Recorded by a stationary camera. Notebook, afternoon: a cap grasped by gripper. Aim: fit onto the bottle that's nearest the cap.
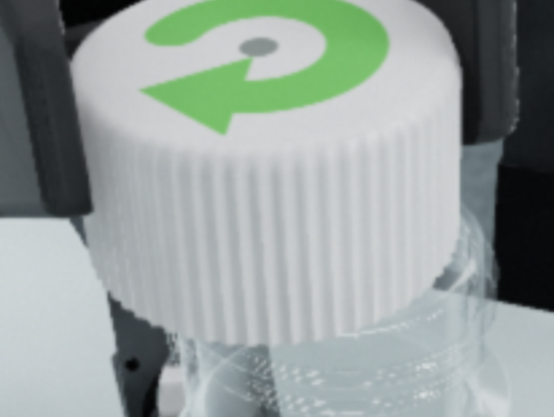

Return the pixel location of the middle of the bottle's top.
(326, 239)

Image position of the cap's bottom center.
(271, 224)

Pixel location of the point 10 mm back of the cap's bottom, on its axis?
(264, 124)

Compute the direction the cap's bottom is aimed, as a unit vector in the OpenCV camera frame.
[0.08, 0.83, 0.55]

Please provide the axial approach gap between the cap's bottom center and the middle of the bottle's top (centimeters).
0.2 cm

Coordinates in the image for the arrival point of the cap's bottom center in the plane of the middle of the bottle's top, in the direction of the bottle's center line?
(273, 243)

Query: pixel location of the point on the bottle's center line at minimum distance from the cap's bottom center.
(325, 220)

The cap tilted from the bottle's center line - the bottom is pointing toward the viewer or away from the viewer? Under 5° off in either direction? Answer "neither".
neither

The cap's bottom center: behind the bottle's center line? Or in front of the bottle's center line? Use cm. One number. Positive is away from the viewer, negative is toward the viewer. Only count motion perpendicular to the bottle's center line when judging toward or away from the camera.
0.0

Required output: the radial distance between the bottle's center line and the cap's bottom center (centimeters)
0.5 cm

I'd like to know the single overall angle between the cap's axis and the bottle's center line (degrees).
1°
